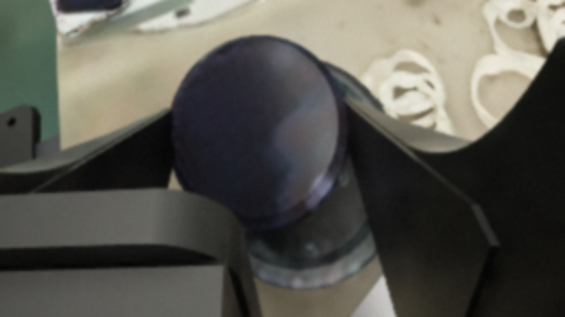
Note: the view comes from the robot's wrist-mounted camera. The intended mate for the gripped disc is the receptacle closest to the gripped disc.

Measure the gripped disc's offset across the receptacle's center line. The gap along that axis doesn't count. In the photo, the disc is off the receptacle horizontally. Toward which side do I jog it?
The right side
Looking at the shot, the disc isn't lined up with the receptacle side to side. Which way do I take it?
Right
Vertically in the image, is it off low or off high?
High
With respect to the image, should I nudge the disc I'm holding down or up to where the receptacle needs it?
down
